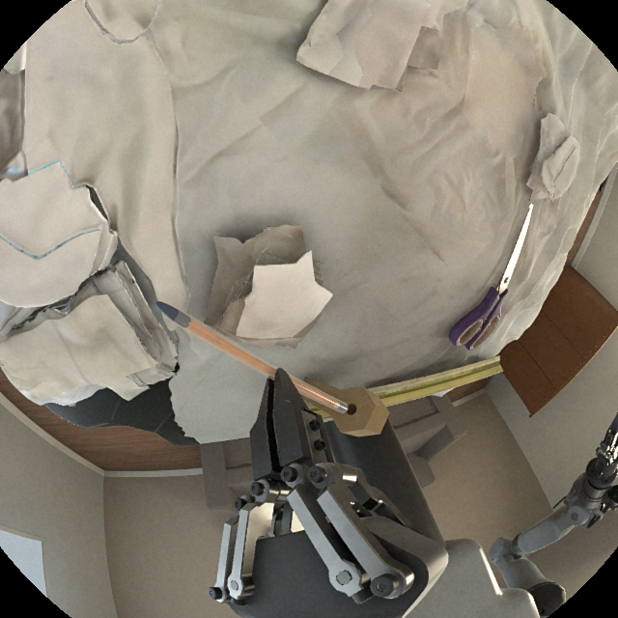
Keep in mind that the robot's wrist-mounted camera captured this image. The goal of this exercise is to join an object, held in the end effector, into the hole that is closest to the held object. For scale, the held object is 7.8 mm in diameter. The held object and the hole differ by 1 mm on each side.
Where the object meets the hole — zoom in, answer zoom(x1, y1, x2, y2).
zoom(300, 370, 400, 470)
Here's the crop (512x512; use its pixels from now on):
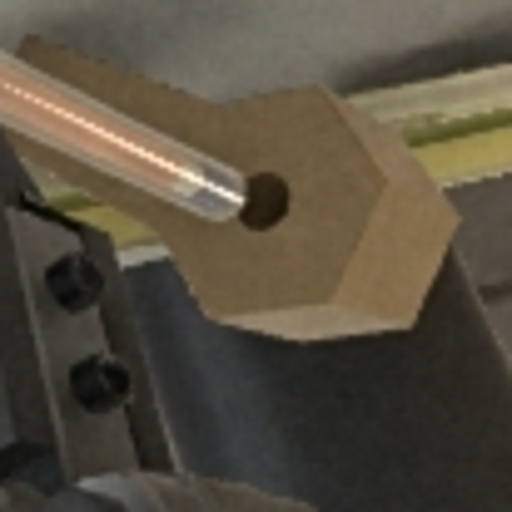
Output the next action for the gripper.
Swing the object's rear end 8.4° toward the viewer, pivoting on its leading end. Move the object 1 mm toward the top of the picture and 9 mm away from the viewer. Then guide it straight in.
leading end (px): (225, 196)
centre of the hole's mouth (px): (262, 201)
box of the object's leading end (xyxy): [203, 170, 248, 222]
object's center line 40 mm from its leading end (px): (38, 106)
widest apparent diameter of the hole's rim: 61 px
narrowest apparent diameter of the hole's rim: 53 px
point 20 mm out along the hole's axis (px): (202, 176)
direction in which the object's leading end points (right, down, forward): [0.65, 0.52, 0.55]
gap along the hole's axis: 26 mm
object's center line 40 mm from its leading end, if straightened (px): (67, 129)
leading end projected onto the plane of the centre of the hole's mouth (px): (303, 227)
